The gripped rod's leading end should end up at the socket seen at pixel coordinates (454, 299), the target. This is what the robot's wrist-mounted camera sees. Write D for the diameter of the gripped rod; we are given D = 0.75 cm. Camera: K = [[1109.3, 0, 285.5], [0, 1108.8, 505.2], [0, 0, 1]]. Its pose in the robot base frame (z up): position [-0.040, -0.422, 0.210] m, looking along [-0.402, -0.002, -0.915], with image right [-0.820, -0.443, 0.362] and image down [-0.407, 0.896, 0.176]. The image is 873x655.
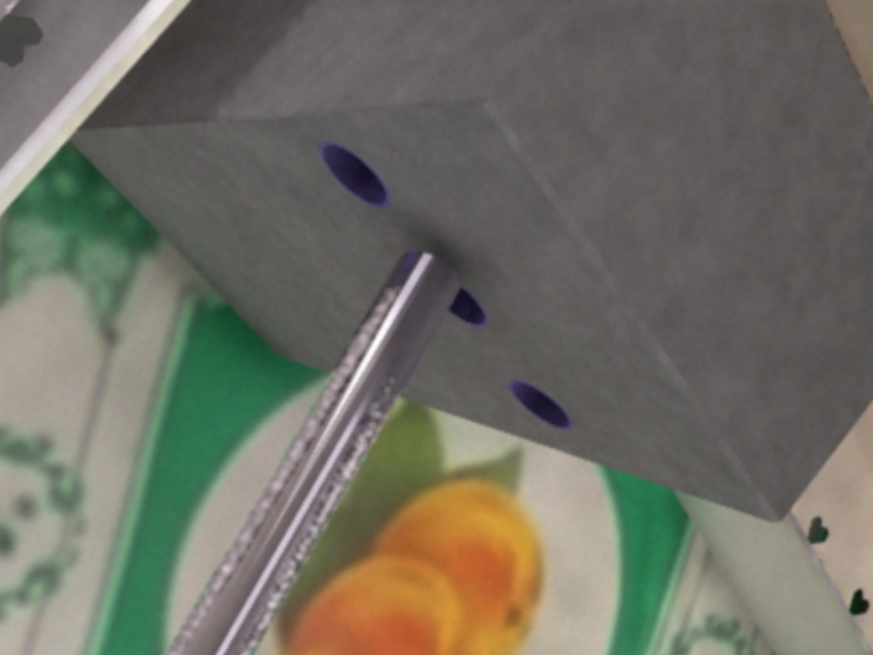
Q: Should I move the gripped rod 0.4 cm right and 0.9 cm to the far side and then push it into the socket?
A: Not yet. Swing the gripped rod's rear end 8° left and 13° to the far side, pivoting on its leading end. Then make that move, and push it straight in.

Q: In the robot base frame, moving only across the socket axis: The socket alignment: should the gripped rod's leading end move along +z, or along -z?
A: -z

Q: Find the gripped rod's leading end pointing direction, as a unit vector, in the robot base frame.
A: [-0.18, -0.95, -0.26]

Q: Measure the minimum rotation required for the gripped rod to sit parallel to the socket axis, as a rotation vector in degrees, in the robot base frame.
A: [-15, 4, -3]

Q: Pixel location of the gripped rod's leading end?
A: [428, 275]

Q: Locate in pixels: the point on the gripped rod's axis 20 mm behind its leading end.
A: [345, 420]

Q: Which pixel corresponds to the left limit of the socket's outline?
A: [425, 275]

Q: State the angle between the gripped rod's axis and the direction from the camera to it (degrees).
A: 58°

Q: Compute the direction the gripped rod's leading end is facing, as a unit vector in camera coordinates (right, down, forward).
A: [0.48, -0.82, 0.31]

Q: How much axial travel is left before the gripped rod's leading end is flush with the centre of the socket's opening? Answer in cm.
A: 0.3 cm

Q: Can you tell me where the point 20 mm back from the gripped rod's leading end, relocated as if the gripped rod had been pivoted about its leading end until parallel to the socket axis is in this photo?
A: [314, 413]

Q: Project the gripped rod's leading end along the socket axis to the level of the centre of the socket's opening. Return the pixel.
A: [445, 255]

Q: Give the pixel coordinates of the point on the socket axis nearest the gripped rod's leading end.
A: [439, 318]
